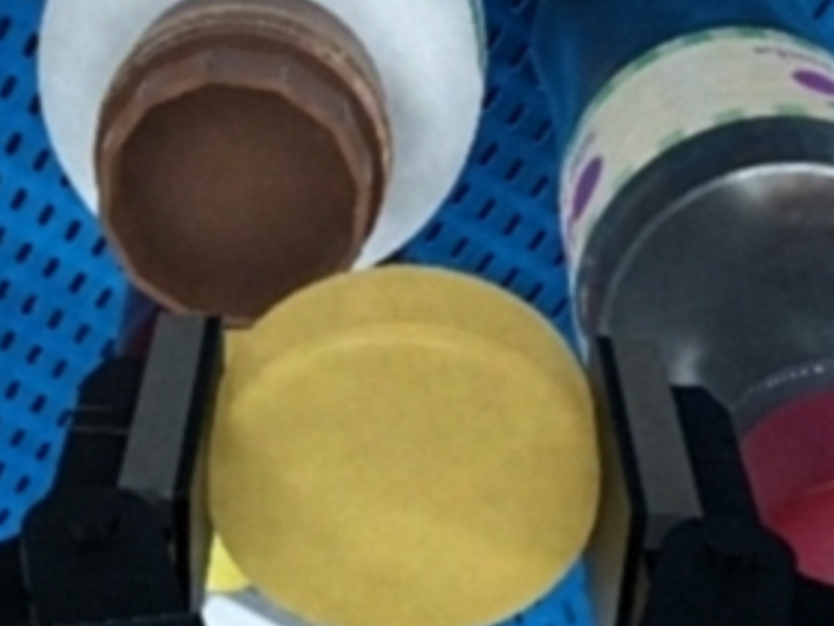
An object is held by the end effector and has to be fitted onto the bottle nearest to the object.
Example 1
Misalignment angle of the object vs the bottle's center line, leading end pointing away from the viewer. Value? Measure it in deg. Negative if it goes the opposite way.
-7
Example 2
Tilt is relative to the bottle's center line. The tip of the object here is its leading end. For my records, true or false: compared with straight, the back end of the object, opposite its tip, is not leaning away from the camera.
False
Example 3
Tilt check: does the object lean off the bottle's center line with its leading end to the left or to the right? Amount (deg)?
1 degree left
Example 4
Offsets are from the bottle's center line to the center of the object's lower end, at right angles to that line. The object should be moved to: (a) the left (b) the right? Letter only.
a
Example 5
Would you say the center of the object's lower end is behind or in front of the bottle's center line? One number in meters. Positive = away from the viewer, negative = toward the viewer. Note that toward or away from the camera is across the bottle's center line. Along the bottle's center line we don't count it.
0.0038
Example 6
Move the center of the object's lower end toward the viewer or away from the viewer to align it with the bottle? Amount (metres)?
0.0038 m toward
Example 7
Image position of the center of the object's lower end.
(404, 422)
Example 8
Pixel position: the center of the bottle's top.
(233, 204)
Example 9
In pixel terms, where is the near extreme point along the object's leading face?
(429, 260)
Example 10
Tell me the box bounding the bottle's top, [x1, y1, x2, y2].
[96, 72, 369, 328]
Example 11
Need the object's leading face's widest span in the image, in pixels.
376
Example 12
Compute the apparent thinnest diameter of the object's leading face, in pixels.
307
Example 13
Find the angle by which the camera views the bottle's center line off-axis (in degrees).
23
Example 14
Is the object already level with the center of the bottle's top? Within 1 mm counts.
no
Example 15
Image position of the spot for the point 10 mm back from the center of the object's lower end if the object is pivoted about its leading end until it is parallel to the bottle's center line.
(403, 469)
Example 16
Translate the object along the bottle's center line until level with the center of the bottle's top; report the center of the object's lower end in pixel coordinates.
(407, 254)
